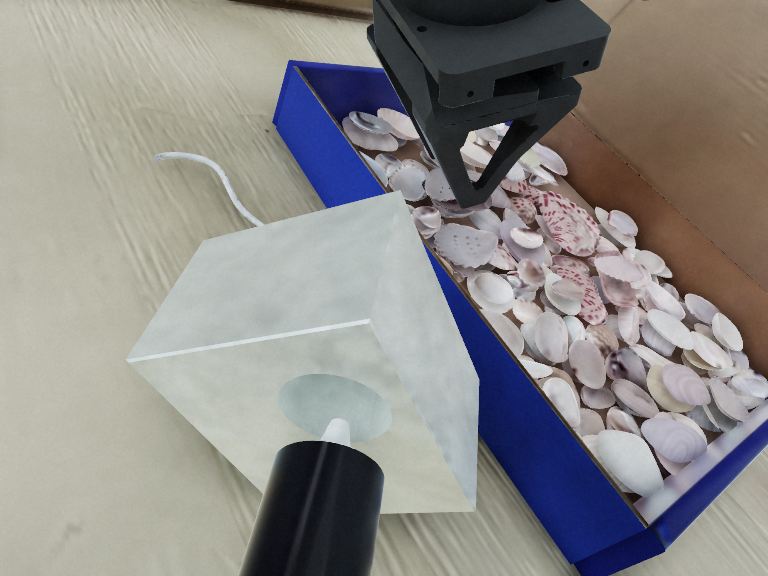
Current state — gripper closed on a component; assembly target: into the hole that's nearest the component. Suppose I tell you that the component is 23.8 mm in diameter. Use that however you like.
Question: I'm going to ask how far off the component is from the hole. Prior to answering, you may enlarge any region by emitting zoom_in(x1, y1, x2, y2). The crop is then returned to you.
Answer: zoom_in(160, 266, 470, 576)
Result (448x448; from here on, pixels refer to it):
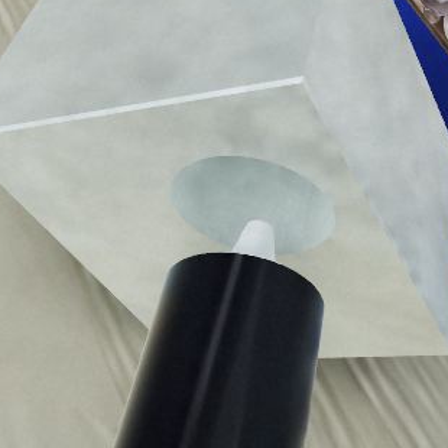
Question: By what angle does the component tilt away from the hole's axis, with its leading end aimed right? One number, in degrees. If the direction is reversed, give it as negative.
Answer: -1
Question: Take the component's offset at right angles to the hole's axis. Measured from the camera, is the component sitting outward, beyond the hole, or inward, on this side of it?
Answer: Outward
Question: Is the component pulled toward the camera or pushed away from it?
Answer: pushed
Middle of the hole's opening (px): [252, 208]
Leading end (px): [259, 228]
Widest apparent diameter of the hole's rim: 169 px
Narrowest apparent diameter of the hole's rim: 93 px
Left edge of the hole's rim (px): [170, 188]
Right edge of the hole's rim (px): [333, 228]
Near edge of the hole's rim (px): [263, 160]
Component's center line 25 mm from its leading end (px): [224, 386]
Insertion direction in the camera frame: [0.15, -0.67, 0.72]
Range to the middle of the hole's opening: 12.5 cm
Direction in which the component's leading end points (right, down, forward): [0.13, -0.66, 0.74]
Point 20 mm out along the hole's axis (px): [220, 329]
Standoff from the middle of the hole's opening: 1.7 mm
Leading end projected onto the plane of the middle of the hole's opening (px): [262, 219]
